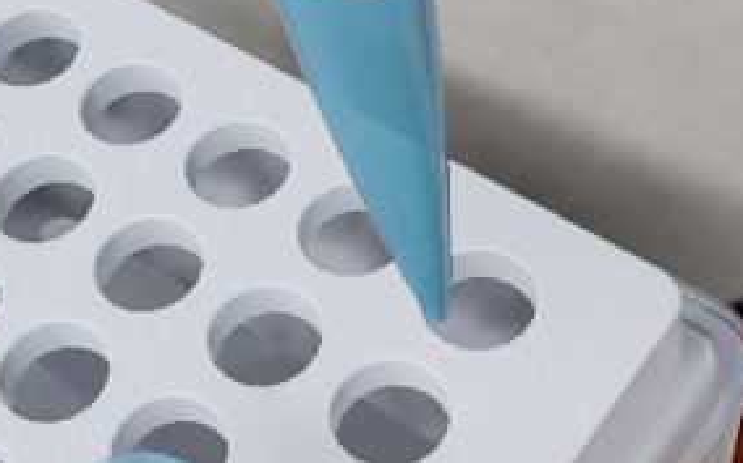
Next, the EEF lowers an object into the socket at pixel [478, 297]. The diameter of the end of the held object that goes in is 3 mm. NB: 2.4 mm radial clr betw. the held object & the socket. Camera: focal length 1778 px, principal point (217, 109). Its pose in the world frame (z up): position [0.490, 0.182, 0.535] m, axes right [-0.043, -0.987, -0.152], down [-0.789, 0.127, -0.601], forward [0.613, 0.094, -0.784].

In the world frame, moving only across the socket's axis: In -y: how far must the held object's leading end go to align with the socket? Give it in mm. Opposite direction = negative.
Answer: +3
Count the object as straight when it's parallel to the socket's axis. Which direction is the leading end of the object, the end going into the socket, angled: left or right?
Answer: right
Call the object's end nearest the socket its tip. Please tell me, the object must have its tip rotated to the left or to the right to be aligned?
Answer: To the left.
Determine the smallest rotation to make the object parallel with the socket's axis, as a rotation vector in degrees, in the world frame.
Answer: [3, 12, 0]
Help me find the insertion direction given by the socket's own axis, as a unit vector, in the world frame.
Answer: [0.00, 0.00, -1.00]
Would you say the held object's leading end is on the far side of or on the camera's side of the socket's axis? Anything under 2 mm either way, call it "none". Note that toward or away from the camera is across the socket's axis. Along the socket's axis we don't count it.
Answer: camera's side
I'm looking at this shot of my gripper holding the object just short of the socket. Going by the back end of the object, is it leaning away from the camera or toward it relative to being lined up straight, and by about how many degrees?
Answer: Toward the camera, 12°
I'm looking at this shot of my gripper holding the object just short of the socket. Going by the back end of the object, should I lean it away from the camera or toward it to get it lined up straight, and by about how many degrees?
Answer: Away from the camera, 12°
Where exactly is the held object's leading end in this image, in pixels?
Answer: (438, 313)
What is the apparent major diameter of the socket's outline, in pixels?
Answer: 116
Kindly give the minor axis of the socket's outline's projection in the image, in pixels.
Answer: 98
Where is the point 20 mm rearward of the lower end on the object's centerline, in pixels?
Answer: (409, 201)
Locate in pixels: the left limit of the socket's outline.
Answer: (420, 301)
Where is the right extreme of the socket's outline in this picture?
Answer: (537, 292)
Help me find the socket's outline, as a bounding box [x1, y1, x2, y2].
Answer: [421, 248, 536, 347]
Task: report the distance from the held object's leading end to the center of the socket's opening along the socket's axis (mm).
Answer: 3
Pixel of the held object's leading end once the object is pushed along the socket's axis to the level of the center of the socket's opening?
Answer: (440, 332)
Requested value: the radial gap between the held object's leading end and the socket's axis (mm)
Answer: 4
